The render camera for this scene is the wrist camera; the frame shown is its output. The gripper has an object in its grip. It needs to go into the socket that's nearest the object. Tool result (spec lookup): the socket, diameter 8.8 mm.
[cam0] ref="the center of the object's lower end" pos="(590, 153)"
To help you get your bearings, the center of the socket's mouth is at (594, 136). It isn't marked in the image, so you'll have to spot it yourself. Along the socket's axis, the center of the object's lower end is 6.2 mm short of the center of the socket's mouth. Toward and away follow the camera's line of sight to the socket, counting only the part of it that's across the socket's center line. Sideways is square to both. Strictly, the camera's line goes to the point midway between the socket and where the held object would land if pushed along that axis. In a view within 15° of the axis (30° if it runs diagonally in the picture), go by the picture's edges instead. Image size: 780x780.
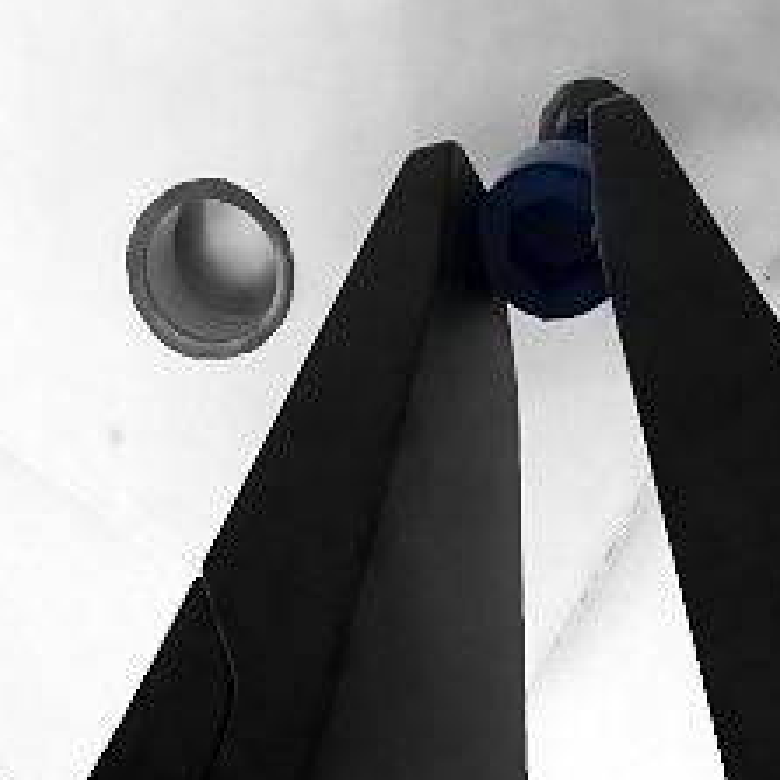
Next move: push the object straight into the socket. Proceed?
Yes. It's lined up and straight, so guide it straight in.
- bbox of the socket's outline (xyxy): [555, 96, 633, 175]
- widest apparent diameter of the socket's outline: 80 px
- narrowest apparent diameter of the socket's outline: 76 px
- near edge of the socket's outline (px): (607, 99)
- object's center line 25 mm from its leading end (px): (556, 228)
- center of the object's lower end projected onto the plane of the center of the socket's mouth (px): (596, 137)
